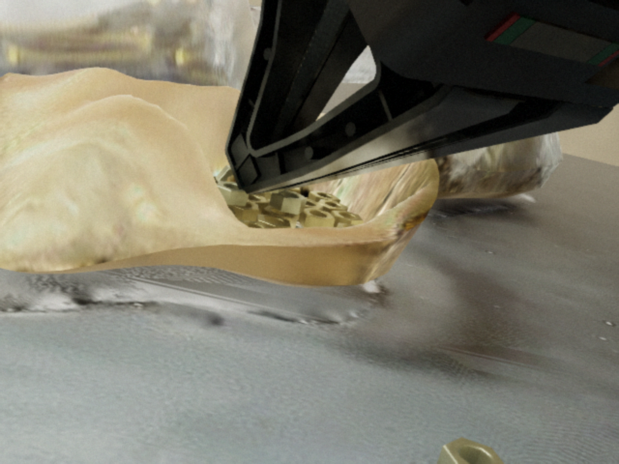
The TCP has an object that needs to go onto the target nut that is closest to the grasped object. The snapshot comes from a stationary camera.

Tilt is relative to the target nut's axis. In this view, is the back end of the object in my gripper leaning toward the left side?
Yes

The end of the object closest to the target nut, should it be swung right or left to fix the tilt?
It should be swung left.

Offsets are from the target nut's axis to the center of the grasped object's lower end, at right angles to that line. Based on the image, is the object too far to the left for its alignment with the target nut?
Yes

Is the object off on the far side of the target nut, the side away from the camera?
Yes

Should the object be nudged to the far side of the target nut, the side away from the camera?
No

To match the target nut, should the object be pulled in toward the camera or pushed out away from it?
Pulled in
